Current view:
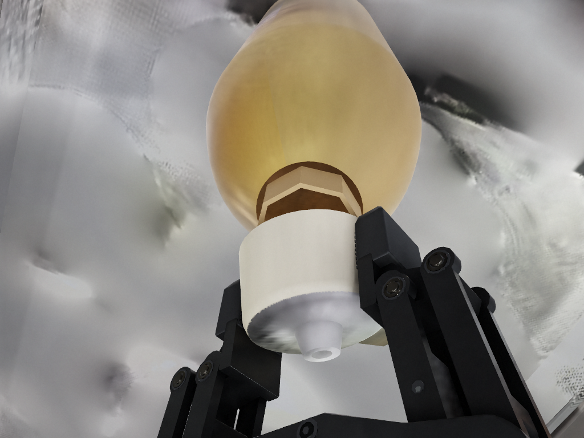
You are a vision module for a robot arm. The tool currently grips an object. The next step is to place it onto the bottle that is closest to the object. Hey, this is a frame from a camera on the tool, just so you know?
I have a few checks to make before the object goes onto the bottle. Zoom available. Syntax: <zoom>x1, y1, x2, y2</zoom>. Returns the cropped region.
<zoom>140, 130, 420, 410</zoom>
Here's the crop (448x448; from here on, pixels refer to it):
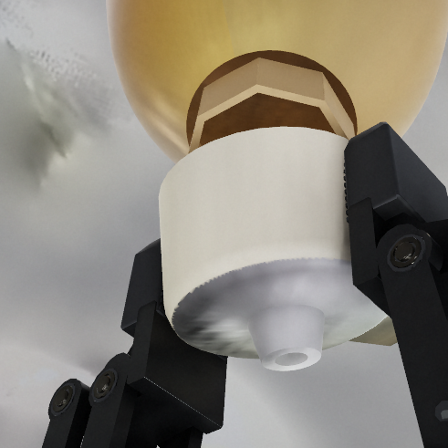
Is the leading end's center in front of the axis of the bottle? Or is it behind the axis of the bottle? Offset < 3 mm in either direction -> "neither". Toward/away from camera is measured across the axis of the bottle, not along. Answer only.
neither
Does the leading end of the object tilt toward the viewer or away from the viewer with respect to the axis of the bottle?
Toward
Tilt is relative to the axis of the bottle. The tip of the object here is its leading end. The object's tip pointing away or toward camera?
toward
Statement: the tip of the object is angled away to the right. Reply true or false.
false
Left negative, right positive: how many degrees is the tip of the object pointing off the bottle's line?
-8°
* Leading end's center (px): (267, 187)
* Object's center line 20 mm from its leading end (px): (280, 293)
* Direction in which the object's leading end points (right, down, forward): [-0.09, -0.80, 0.60]
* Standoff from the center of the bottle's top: 0.008 m
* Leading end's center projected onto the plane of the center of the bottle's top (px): (268, 164)
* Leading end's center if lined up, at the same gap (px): (268, 188)
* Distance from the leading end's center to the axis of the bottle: 0.000 m
